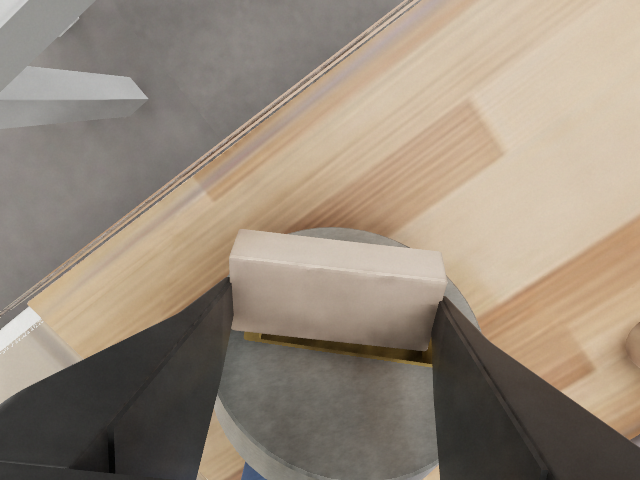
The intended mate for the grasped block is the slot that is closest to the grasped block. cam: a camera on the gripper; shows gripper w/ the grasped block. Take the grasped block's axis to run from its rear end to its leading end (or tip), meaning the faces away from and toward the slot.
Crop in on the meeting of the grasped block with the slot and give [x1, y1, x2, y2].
[180, 90, 570, 480]
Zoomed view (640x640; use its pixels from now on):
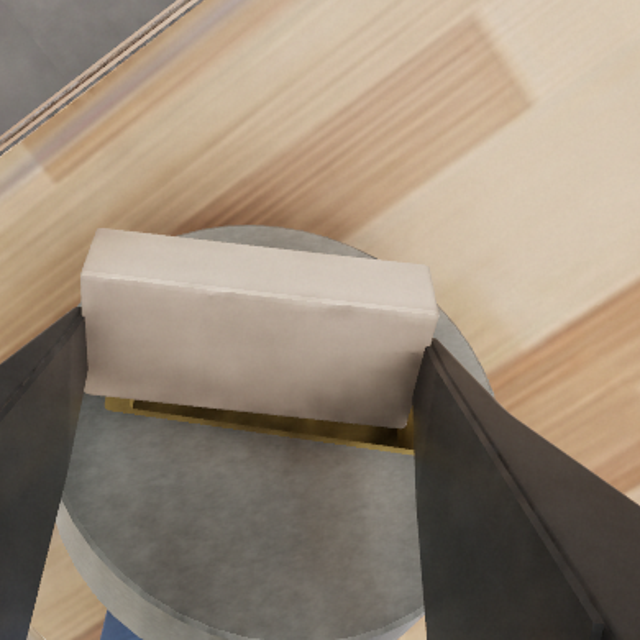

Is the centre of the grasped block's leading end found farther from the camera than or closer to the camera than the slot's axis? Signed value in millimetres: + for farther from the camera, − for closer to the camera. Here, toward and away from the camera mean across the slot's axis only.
-7.3

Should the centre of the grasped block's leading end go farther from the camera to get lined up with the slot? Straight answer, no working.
yes

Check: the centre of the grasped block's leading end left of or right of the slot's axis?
left

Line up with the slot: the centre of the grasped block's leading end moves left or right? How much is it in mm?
right, 6.9 mm
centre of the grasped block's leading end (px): (245, 386)
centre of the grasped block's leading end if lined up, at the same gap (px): (290, 368)
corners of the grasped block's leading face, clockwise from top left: (98, 344), (398, 377), (405, 432), (82, 396)

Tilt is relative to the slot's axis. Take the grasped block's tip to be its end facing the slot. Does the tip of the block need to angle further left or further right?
Further left

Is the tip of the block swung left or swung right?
It's swung right.

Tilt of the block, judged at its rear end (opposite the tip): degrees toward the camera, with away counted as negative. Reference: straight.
-13°

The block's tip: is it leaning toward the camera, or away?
toward
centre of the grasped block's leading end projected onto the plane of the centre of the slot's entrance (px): (237, 416)
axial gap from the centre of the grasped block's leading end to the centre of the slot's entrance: 11.7 mm
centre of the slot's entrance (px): (279, 397)
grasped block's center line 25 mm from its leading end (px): (259, 283)
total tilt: 15°
